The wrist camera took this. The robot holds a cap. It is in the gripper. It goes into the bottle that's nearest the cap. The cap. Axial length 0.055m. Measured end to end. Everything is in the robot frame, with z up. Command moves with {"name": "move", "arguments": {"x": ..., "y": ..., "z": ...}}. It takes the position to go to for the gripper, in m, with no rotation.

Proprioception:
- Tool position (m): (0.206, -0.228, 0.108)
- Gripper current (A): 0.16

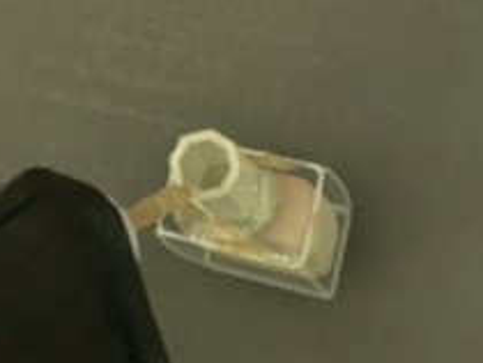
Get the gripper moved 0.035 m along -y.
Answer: {"name": "move", "arguments": {"x": 0.206, "y": -0.263, "z": 0.108}}
